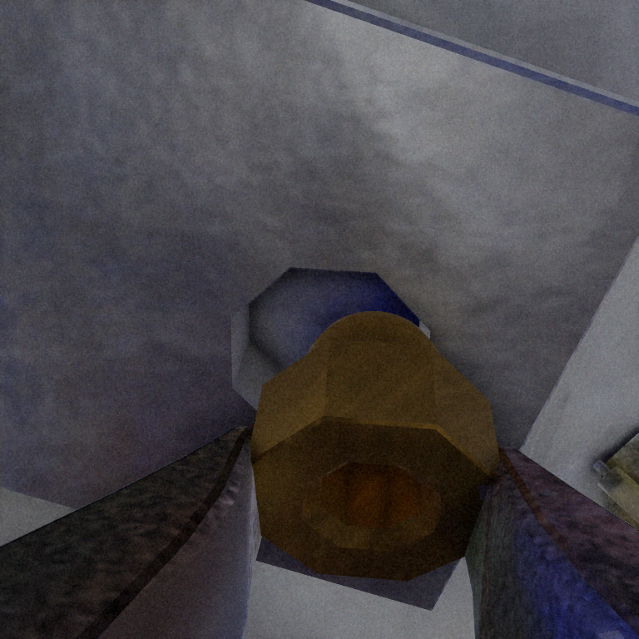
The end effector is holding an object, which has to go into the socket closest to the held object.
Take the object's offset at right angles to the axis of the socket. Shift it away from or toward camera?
Away

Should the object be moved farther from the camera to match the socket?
Yes

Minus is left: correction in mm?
-5.4 mm

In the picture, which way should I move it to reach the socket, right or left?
left

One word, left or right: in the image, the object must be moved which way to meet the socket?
left

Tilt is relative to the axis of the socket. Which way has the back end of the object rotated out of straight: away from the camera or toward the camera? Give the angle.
Away from the camera, 11.3°
